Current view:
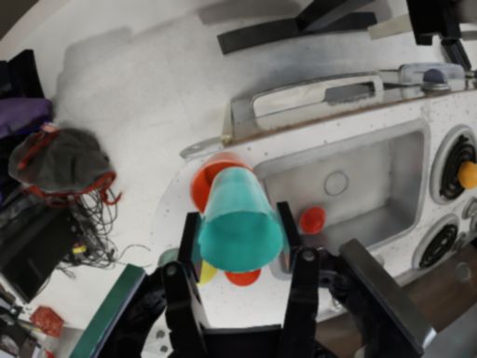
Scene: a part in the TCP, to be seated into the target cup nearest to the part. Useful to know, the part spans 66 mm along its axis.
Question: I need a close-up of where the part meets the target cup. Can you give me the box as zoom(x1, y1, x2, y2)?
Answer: zoom(130, 80, 300, 250)
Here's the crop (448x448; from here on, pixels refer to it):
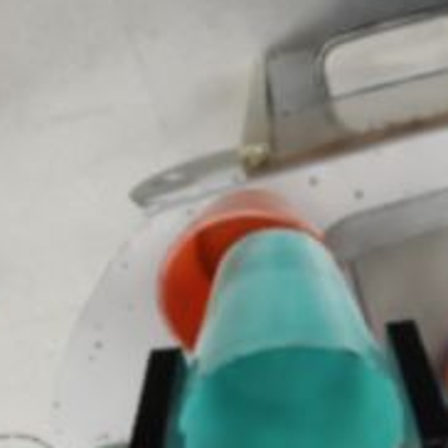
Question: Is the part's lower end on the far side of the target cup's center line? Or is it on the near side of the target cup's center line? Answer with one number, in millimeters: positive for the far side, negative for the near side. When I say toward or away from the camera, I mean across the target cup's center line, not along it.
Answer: -6
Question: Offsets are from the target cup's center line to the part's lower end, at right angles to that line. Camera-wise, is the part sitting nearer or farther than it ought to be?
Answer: nearer
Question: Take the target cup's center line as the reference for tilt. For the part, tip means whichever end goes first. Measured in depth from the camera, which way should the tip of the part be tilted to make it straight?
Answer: Away from the camera
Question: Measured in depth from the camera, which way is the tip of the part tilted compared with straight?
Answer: Toward the camera
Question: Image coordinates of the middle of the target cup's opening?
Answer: [250, 299]
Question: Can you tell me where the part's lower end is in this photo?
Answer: [276, 282]
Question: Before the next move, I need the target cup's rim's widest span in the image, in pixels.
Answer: 175 px
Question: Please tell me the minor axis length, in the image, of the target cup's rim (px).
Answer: 153 px
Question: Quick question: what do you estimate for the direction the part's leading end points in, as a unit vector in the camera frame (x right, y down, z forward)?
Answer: [-0.06, -0.45, 0.89]
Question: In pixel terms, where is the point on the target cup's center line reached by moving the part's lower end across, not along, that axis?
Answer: [250, 301]
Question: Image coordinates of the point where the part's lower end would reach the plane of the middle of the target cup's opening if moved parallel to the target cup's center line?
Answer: [276, 281]
